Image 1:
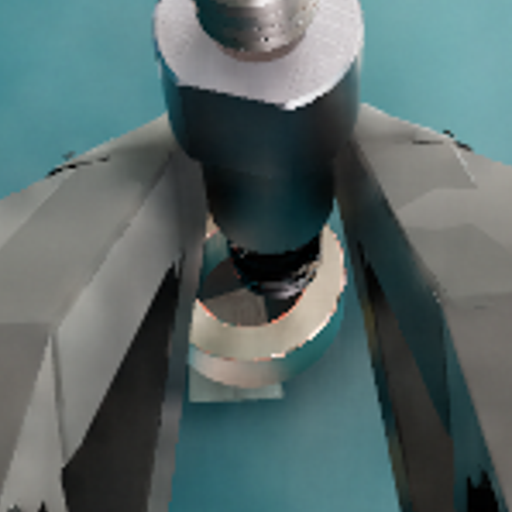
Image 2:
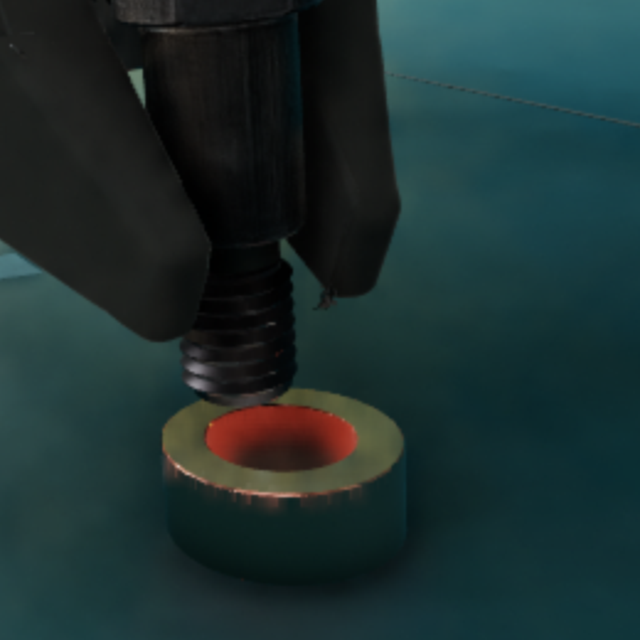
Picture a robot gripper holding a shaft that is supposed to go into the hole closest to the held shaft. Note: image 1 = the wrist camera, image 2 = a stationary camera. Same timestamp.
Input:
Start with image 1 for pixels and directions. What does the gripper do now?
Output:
Shift the shaft 0.4 cm left and 0.2 cm to the far side. Then guide it straight in.
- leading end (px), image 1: x=277, y=261
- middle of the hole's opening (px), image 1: x=250, y=271
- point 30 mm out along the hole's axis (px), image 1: x=234, y=165
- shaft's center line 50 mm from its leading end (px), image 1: x=260, y=51
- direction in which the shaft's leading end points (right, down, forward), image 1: [-0.04, 0.53, 0.84]
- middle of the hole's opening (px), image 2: x=279, y=436
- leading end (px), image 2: x=237, y=386
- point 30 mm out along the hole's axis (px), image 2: x=268, y=163
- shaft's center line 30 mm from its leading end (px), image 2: x=220, y=109
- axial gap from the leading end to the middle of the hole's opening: 0.6 cm
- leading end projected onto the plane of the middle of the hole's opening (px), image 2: x=239, y=437
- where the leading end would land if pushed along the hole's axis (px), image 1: x=279, y=280
